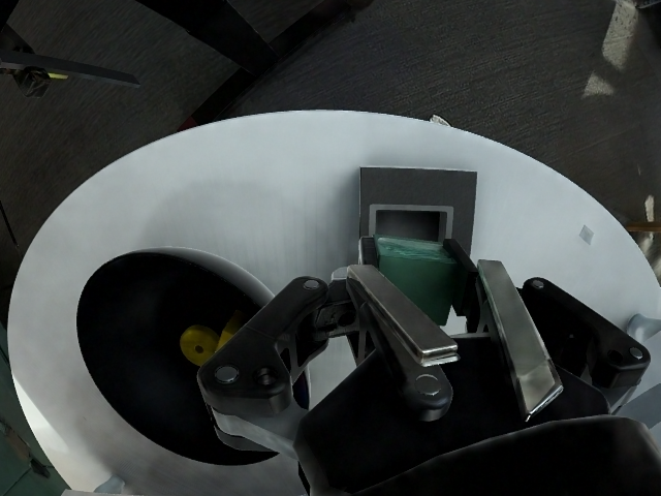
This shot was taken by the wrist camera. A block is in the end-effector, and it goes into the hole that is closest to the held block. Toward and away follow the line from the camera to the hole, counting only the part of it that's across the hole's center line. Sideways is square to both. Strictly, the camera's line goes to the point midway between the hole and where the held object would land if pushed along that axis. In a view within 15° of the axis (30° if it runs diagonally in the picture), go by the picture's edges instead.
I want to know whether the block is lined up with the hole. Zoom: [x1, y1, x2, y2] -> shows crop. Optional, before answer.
[290, 130, 470, 310]
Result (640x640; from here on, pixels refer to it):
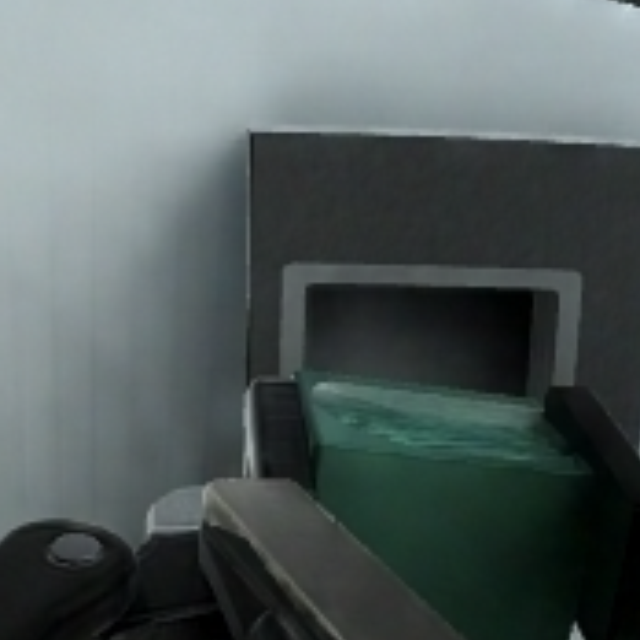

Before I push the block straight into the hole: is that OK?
No. Turn the block 7° counterclockwise, as seen from its tail end. Move the block 10 mm right and 3 mm to the near side. Then guide it straight in.

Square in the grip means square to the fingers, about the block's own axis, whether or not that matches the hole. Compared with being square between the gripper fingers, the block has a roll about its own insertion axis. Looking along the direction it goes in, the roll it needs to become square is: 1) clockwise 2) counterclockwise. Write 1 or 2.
2

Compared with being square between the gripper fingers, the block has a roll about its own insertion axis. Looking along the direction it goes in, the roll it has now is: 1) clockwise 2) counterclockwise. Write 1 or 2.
1
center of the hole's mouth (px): (429, 394)
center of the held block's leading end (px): (399, 482)
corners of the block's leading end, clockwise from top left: (292, 367), (536, 398), (496, 588), (262, 564)
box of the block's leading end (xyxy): [262, 367, 536, 588]
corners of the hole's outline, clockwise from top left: (305, 282), (560, 289), (542, 498), (298, 495)
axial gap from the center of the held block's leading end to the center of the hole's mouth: 24 mm
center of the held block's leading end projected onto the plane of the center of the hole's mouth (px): (381, 434)
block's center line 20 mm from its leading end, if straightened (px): (417, 532)
